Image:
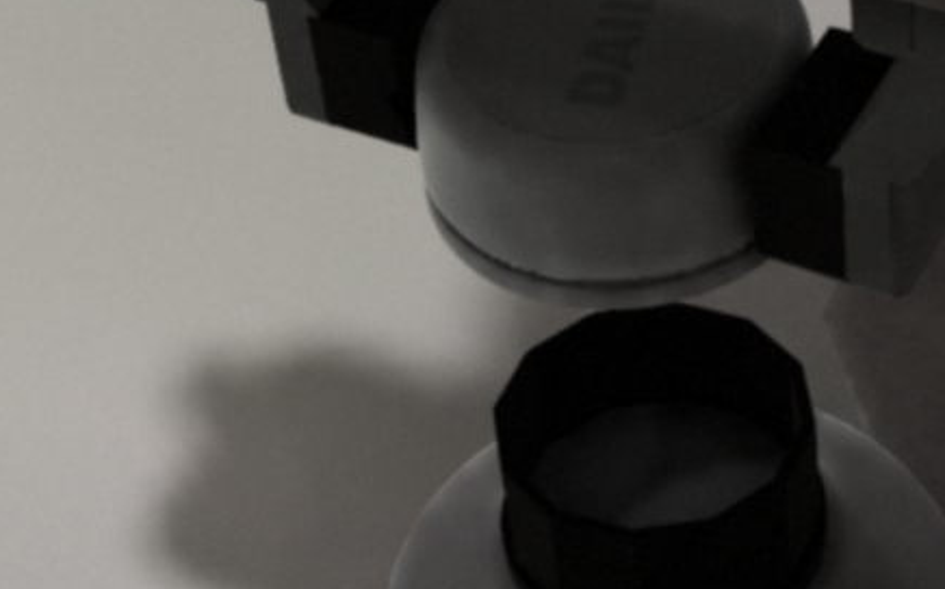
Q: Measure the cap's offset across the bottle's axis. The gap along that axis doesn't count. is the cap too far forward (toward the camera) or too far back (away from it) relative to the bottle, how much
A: too far back, 4.4 mm
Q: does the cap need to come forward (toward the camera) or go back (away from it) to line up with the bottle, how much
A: forward, 4.4 mm
